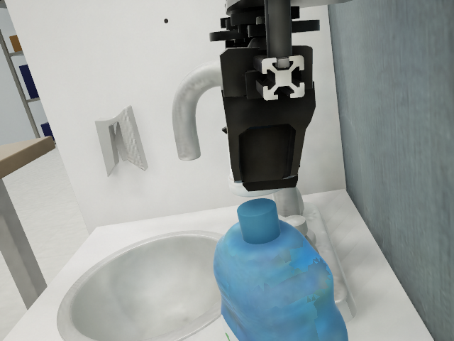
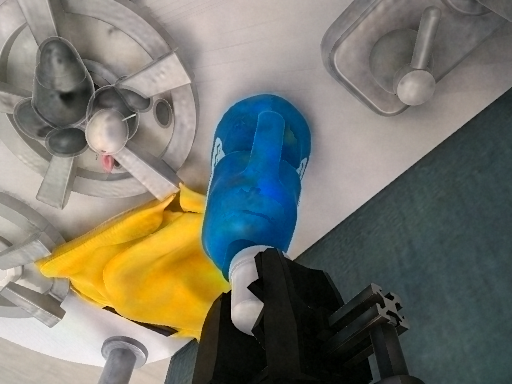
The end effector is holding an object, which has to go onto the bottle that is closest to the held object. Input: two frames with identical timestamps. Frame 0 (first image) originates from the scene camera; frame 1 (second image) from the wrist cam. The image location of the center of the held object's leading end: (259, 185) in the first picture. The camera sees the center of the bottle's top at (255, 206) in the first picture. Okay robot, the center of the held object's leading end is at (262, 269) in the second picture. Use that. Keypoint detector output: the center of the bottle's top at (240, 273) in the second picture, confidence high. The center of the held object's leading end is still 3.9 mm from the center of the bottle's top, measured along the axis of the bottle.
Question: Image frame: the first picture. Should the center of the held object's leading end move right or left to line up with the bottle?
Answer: left
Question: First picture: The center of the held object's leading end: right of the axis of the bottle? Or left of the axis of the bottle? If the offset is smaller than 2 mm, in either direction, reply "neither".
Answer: right
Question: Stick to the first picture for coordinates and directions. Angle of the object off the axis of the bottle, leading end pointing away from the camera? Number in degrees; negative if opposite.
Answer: -1
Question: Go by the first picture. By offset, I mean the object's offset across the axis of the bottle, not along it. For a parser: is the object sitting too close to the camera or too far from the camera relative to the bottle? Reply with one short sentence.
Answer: It is too far from the camera.
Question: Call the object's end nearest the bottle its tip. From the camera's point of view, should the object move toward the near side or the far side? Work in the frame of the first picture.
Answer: Toward the near side.
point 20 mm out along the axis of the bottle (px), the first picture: (246, 157)
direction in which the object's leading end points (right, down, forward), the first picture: [0.19, 0.93, 0.30]
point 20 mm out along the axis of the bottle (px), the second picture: (234, 313)
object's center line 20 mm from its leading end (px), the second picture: (259, 310)
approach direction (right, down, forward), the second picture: [0.08, -0.56, 0.82]
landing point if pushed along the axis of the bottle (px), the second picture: (263, 262)
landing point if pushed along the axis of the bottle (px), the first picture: (261, 193)
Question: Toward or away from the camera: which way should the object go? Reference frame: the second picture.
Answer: Away from the camera
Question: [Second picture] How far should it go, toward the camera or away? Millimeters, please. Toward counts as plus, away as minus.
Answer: -7.7 mm
